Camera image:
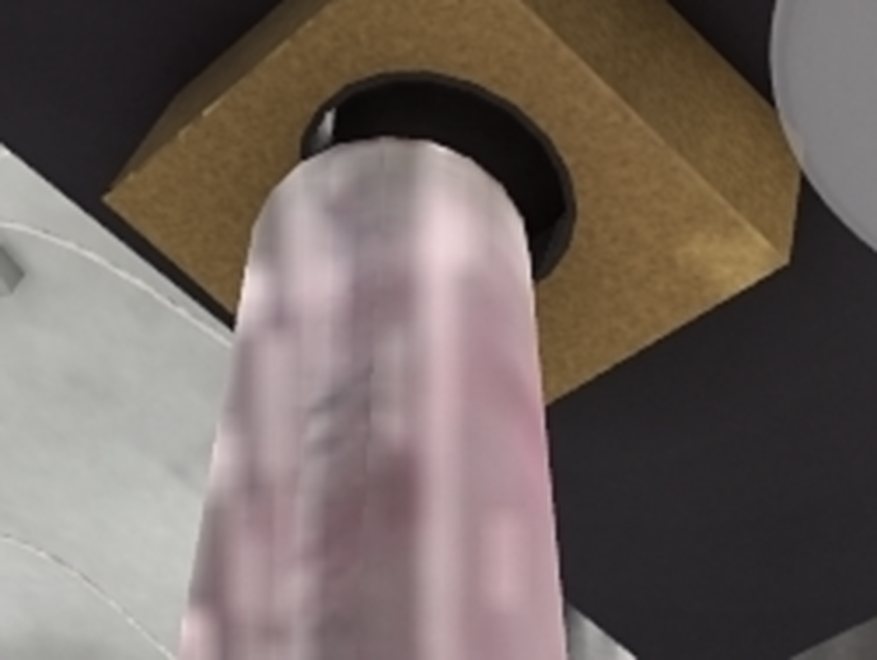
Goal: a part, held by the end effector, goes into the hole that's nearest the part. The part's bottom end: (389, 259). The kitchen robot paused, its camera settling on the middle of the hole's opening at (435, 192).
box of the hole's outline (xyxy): [309, 80, 564, 295]
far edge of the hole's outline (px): (394, 281)
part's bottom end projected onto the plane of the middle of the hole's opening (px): (422, 188)
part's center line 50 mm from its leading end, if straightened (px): (269, 521)

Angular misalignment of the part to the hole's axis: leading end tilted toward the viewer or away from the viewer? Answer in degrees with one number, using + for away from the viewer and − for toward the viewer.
+12

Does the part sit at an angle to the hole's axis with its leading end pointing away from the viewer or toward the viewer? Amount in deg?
away, 12°

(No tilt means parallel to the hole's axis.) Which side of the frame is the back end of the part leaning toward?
Right

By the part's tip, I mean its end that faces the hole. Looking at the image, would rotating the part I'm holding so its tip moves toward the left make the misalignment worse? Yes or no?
Yes

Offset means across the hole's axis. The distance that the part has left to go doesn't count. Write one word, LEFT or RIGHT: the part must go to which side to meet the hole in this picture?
RIGHT

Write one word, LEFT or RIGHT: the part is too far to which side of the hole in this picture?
LEFT
